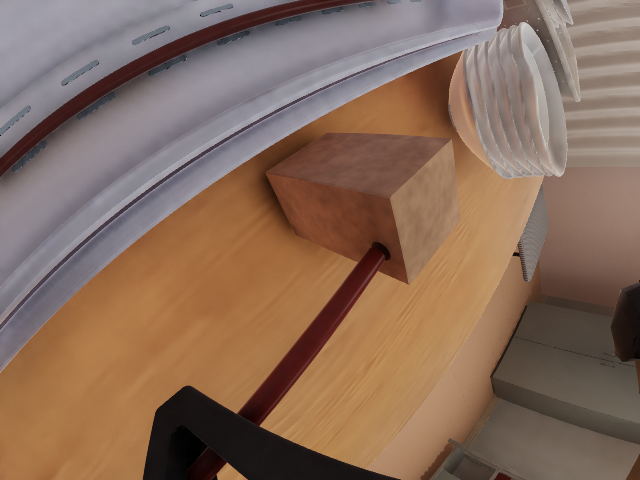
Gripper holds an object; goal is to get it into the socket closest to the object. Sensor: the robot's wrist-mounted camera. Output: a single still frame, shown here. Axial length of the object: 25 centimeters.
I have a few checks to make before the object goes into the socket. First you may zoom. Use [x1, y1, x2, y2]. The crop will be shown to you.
[290, 220, 400, 330]
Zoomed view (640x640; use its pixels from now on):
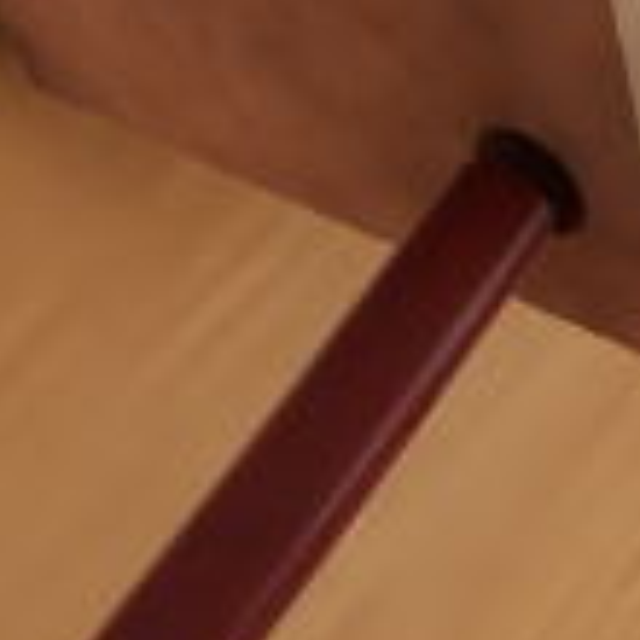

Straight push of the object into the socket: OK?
Not yet. Tilt the object's back end 7° left and 7° farther from the camera, pivoting on its leading end. Then push it straight in.
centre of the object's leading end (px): (503, 203)
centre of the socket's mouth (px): (529, 181)
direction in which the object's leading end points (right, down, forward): [0.58, -0.63, 0.52]
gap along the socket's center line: 2.4 mm
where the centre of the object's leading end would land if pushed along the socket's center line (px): (528, 176)
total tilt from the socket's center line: 10°
